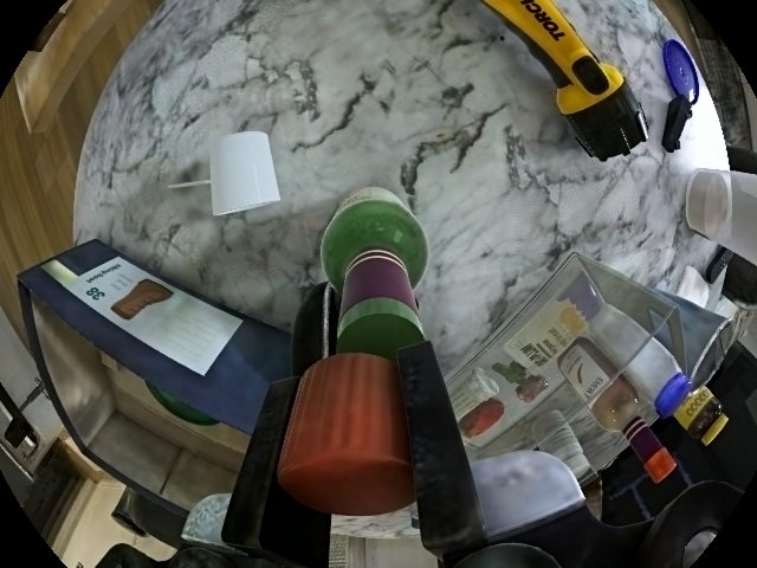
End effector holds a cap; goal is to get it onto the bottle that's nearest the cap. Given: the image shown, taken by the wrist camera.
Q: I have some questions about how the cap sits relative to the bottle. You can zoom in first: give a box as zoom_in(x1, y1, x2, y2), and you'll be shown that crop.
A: zoom_in(200, 268, 500, 568)
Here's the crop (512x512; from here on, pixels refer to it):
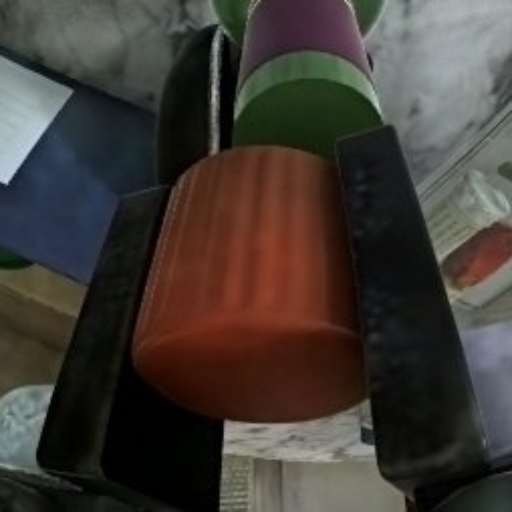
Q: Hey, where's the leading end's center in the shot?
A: [267, 221]
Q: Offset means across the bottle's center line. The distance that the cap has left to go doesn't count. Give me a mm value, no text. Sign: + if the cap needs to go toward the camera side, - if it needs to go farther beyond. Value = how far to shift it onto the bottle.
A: 4
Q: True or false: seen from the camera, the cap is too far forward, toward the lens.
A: False
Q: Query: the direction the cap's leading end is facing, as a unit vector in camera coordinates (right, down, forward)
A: [-0.02, -0.41, 0.91]
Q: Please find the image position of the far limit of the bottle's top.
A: [308, 202]
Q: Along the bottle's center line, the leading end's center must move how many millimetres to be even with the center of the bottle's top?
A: 10 mm
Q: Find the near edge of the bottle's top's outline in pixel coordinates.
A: [310, 77]
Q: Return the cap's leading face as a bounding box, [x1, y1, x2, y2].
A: [169, 144, 367, 279]
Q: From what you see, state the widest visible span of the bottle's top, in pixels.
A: 155 px
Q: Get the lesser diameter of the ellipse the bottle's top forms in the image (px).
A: 124 px
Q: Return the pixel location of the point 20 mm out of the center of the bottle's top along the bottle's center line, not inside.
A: [317, 262]
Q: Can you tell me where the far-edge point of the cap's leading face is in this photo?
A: [271, 279]
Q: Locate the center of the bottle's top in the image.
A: [309, 146]
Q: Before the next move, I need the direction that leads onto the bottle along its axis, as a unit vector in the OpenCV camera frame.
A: [-0.03, -0.39, 0.92]
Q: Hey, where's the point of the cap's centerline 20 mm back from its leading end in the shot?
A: [260, 369]
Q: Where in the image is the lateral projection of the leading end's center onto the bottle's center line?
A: [312, 198]
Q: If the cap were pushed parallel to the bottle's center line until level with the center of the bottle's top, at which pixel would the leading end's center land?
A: [269, 168]
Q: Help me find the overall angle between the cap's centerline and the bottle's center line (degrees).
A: 2°
